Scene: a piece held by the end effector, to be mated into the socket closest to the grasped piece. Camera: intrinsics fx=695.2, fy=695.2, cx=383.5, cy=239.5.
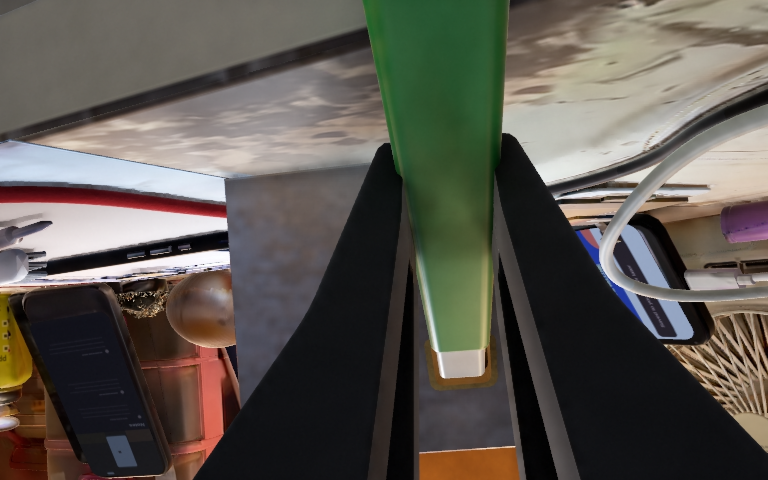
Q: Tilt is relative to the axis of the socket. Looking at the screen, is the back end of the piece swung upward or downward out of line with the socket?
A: upward
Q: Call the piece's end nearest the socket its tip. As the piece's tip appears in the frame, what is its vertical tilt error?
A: Tip tilted down
